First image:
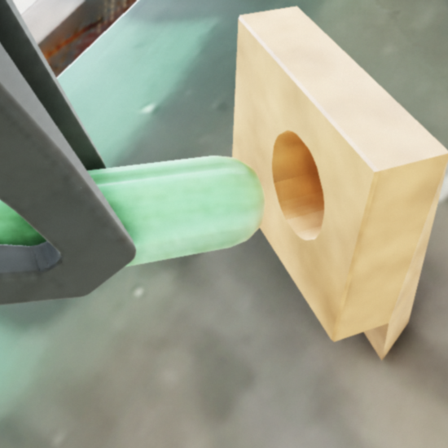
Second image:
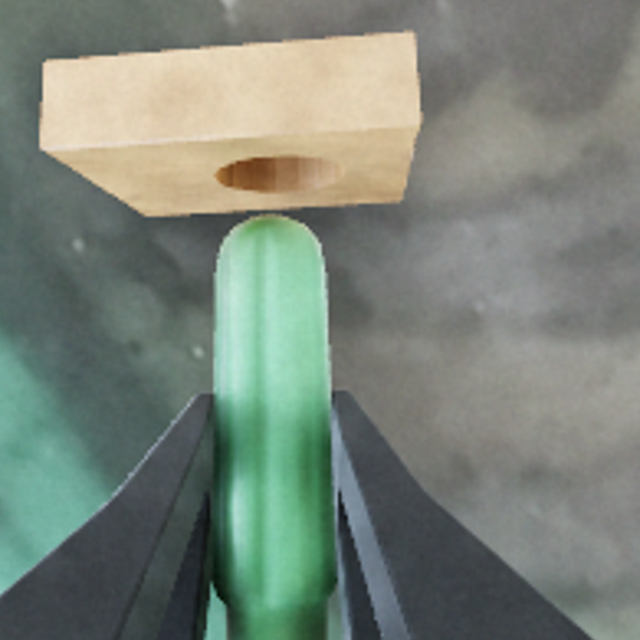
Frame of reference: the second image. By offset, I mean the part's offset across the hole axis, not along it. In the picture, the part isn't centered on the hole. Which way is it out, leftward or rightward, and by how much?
Leftward, 2 mm
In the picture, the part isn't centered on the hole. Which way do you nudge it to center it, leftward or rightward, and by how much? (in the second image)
Rightward, 2 mm
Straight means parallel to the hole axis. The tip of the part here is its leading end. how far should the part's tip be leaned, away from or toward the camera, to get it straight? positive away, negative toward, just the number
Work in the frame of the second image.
-7°
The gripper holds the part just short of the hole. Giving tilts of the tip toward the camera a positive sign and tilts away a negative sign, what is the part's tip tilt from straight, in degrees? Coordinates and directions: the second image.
-7°
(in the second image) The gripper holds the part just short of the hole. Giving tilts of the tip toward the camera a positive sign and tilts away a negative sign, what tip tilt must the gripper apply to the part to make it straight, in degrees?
+7°
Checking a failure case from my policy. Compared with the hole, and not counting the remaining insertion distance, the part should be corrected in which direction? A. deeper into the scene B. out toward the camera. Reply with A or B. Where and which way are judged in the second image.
B
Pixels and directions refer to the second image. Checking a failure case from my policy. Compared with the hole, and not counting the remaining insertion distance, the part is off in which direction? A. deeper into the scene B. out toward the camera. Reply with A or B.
A
